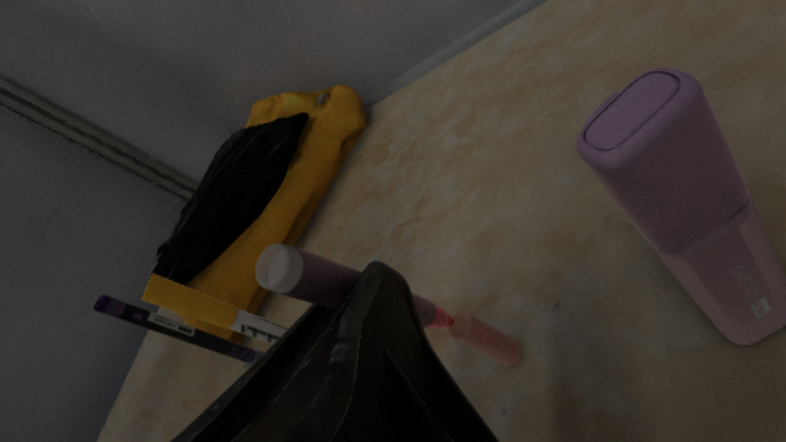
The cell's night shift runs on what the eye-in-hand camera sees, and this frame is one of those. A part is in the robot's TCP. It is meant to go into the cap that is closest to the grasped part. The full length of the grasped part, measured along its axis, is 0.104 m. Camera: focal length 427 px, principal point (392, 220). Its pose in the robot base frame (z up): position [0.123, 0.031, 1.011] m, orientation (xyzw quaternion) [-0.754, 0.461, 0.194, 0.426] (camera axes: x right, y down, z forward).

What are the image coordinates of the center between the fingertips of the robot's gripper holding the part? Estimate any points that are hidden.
(347, 275)
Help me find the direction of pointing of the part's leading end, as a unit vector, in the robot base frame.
[0.06, 0.32, -0.95]
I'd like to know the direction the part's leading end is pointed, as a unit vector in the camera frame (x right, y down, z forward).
[0.51, 0.32, 0.80]
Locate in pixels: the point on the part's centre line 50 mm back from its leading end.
(390, 303)
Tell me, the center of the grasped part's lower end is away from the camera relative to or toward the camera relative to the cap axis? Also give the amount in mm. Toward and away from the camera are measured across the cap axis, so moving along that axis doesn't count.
Away, 1.9 mm
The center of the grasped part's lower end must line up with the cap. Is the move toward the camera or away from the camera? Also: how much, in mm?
Toward, 1.9 mm
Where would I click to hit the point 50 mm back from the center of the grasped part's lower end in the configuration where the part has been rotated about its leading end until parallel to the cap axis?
(367, 276)
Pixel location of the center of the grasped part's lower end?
(451, 322)
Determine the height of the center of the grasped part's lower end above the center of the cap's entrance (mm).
3.7 mm
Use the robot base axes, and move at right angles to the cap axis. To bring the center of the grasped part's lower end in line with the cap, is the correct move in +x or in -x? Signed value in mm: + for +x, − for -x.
0.8
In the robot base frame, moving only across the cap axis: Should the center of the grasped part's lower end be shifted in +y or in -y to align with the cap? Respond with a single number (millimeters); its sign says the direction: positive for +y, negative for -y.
-1.9
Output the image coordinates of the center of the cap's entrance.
(459, 325)
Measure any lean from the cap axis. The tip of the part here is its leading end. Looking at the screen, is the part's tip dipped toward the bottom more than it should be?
No
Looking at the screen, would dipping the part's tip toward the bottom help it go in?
Yes
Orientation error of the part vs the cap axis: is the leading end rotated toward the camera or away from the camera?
Away
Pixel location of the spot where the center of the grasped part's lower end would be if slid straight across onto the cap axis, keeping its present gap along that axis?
(454, 322)
